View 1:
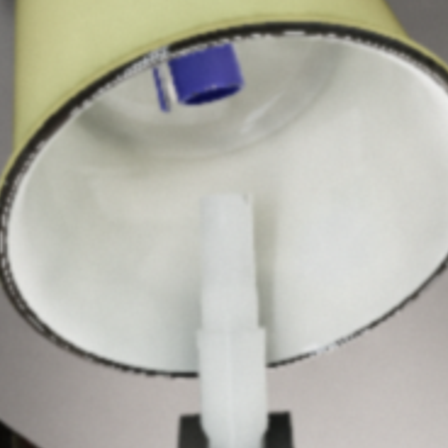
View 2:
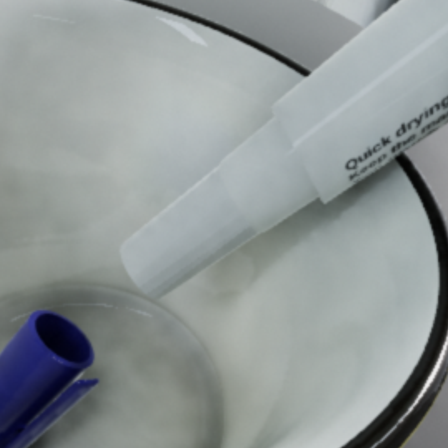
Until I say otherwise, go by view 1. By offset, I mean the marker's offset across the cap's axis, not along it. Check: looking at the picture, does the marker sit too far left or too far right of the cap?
Too far left
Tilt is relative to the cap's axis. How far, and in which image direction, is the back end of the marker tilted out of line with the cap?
12° to the left
